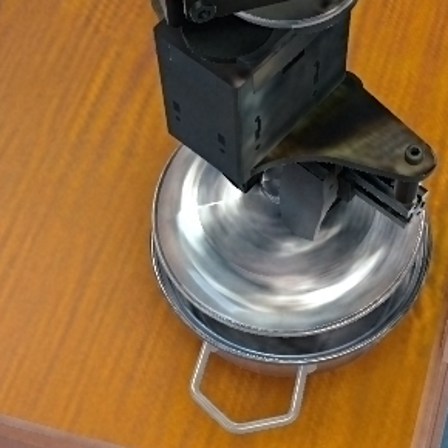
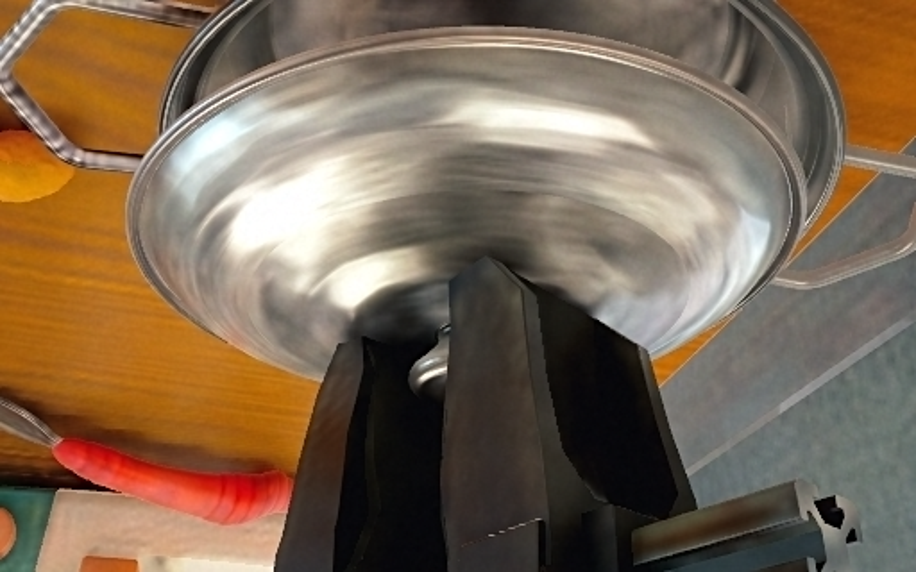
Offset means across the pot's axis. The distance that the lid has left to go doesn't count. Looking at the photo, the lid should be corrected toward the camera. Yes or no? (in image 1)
Yes
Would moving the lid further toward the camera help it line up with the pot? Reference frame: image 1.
Yes
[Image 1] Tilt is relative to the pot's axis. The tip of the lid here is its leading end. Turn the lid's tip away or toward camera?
toward
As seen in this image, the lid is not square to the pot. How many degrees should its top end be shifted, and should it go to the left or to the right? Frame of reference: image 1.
3 degrees, to the right
